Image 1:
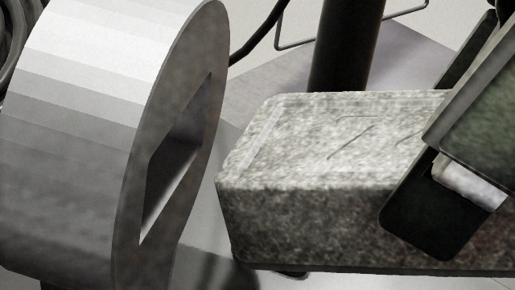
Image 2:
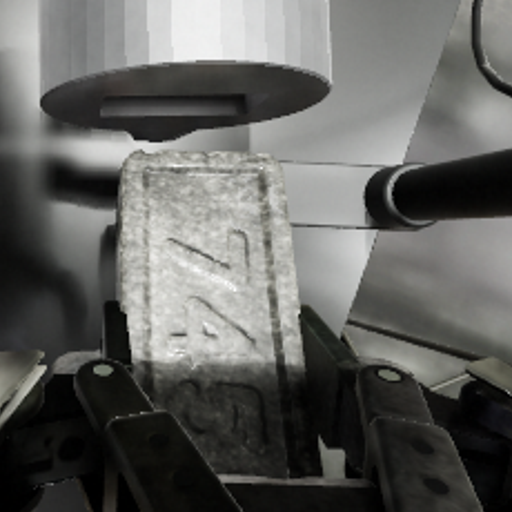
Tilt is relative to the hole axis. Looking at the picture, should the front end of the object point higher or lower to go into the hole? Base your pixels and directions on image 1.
higher
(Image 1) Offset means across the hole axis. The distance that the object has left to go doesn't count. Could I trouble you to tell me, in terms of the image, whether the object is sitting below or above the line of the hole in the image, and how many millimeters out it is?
Below, 1.1 mm
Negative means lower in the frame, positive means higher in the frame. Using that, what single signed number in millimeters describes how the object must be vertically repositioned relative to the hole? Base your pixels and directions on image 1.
+1.1 mm
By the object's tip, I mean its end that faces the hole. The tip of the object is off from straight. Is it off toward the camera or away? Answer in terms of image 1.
away
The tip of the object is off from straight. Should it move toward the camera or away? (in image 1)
toward
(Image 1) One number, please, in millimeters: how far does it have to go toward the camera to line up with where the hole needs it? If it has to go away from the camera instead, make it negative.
+7.0 mm
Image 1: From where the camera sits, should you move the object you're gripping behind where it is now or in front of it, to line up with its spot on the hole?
In front
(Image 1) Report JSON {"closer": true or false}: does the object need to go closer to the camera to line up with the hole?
{"closer": true}
